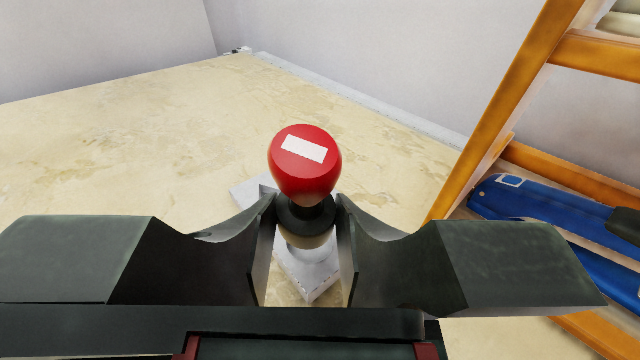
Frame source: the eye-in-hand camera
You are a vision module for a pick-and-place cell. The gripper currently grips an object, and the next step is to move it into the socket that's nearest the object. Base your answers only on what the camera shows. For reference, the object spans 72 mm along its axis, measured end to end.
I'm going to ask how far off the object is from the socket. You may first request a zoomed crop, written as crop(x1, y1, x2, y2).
crop(170, 70, 420, 320)
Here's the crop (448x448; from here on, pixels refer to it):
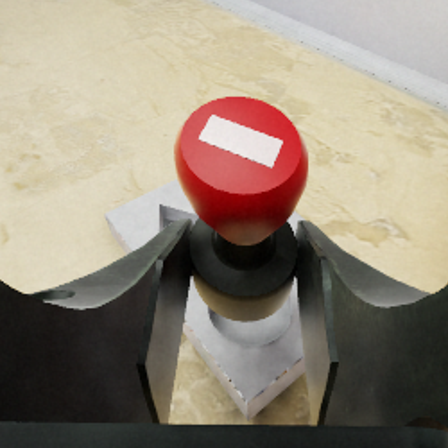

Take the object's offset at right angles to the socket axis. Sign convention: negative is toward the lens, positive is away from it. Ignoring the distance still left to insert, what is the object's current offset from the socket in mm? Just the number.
-9.9

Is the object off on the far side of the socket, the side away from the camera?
No

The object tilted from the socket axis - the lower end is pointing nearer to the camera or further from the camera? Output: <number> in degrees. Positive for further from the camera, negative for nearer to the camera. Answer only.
11

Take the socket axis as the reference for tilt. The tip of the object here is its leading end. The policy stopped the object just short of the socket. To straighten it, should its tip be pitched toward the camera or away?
Its tip should be pitched toward the camera.

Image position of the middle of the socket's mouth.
[249, 304]

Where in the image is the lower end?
[243, 271]

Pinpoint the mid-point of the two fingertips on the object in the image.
[243, 215]

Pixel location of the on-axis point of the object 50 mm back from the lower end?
[237, 196]

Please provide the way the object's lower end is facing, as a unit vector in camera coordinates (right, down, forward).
[-0.02, 0.57, 0.82]

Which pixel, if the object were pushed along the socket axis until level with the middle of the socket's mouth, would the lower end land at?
[245, 324]

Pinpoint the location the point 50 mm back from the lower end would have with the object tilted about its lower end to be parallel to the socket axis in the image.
[237, 170]
